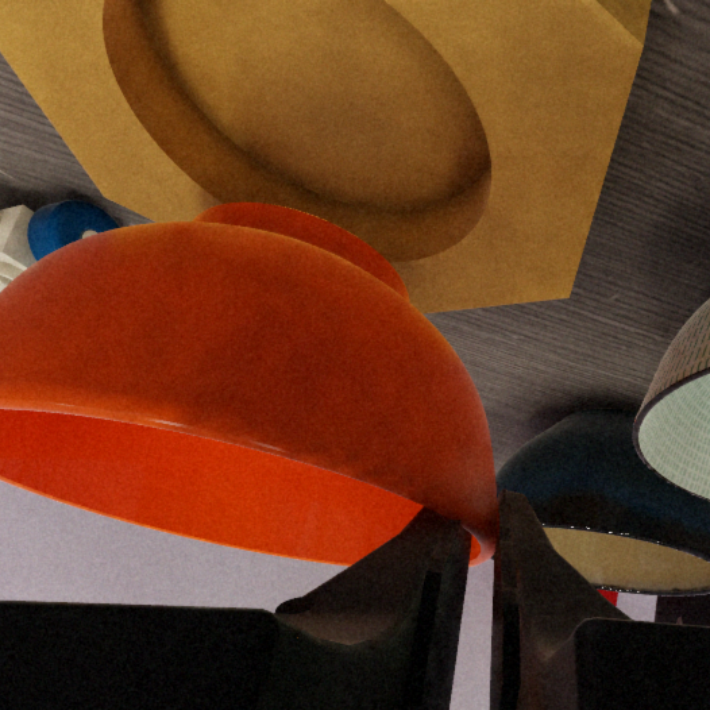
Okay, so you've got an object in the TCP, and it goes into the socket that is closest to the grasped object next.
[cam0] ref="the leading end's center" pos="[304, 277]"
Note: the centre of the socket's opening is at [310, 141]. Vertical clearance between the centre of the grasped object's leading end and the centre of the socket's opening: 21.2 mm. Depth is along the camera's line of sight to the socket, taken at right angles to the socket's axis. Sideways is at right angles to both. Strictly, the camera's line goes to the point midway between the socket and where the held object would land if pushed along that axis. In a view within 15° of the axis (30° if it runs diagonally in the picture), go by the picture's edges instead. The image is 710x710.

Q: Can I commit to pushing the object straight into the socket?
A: No. Tilt the object's tail end 2° left, pivoting on its leading end. Move the object 7.3 mm left and 18.1 mm towards the camera. Then push it straight in.
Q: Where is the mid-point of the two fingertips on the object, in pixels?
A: [483, 477]
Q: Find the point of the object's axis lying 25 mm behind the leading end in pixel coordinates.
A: [279, 371]
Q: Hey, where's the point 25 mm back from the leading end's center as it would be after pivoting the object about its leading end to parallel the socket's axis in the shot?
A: [275, 369]
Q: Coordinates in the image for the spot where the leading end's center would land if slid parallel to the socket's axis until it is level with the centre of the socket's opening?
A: [326, 204]
